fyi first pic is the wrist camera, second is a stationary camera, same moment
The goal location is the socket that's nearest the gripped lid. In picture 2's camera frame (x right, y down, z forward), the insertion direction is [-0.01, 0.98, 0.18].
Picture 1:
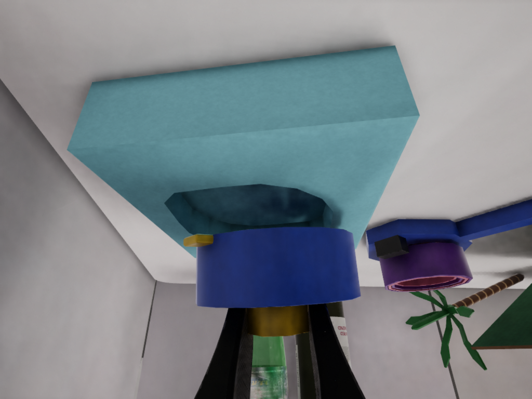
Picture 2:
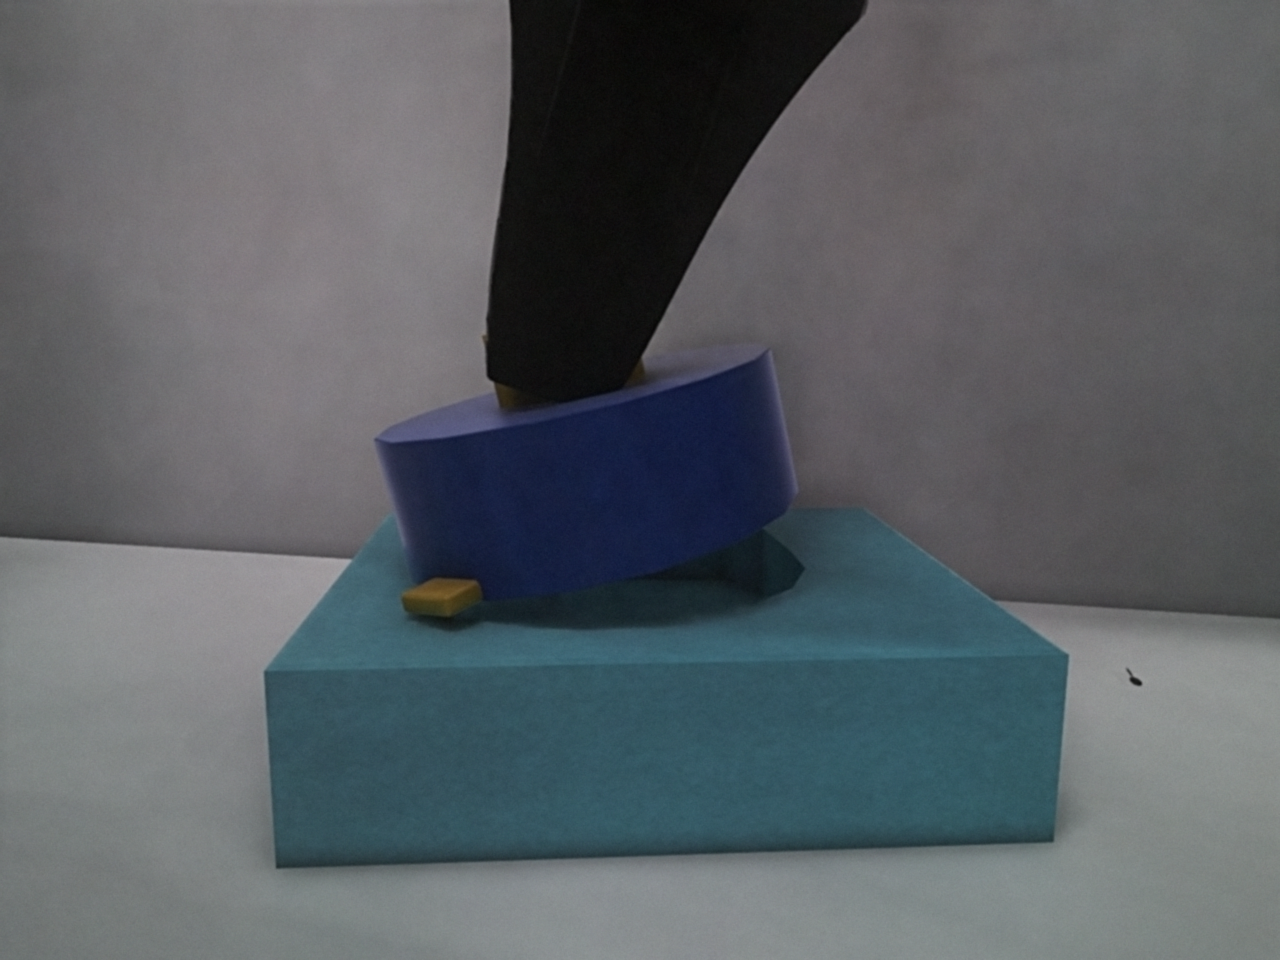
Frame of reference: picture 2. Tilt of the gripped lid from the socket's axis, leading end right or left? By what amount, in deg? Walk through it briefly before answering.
Leading end at [605, 528]
20 mm back along its center line: [580, 423]
If it were straight, that would be at [605, 420]
The difference has a component of 24.5 px left
At about 5.53 px/mm, that's 24.5 / 5.53 = 4.4 mm
Its rear end leans asin(4.4 / 20) = 13° that way, so its leading end points right
Final answer: right, 13 degrees
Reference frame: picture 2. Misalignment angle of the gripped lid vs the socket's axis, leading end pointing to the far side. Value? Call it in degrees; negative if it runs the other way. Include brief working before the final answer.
If it were straight, the gripped lid would be seen about 77° from end-on
It's seen about 76° from end-on
Its rear end leans 77 - 76 = 1° to the near side, so its leading end points to the far side
Final answer: 1
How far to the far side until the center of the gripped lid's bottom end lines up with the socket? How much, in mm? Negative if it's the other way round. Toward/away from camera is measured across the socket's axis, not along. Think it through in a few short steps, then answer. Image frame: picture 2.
Picture 2: leading end at [605, 528], socket at [614, 561]
Picture 1: leading end at [273, 240], socket at [256, 223]
Let g be the gap along the axis, d the offset away from picture 2's camera, and s the offset to the right in picture 2
s ≈ -1.7 mm
In picture 2 it looks 6.0 mm out along the axis: 0.97 g + 0.25 d = 6.0
In picture 1 it looks 8.3 mm across the axis (right is positive): -0.99 d - 0.11 s = 8.3
Solving: g = 8.3 mm, d = -8.2 mm
Final answer: 8.2
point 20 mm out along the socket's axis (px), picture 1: [256, 264]
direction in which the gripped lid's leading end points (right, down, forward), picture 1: [-0.05, -0.96, 0.26]
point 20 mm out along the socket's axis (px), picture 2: [614, 459]
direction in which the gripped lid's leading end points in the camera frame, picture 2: [0.22, 0.96, 0.20]
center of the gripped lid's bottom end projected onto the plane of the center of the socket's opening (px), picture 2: [605, 572]
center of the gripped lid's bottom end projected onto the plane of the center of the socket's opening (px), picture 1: [273, 223]
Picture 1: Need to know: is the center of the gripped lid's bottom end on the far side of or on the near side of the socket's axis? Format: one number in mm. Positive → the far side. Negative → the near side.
1.0
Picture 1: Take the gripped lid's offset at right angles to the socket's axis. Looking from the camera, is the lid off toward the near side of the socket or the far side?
Far side
